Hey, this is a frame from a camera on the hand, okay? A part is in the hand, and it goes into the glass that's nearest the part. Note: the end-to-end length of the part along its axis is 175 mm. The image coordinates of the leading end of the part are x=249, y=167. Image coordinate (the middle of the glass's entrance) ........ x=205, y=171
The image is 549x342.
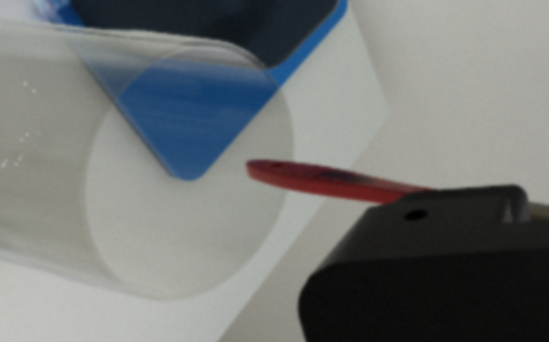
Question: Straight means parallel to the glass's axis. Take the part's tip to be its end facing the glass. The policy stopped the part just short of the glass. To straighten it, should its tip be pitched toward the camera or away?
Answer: Its tip should be pitched toward the camera.

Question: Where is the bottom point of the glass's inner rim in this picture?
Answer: x=172, y=295

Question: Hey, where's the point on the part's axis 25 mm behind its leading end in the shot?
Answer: x=299, y=176

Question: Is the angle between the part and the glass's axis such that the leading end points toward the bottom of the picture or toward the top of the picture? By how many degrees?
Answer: 0.0 degrees

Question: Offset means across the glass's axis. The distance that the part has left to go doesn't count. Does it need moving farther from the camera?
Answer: No.

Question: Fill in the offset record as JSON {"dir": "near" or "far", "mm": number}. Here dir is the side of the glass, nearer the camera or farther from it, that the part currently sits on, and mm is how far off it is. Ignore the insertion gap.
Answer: {"dir": "far", "mm": 12.6}

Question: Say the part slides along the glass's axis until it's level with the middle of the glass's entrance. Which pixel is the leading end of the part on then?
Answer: x=237, y=165

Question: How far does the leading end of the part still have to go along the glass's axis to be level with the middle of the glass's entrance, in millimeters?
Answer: 4.7 mm
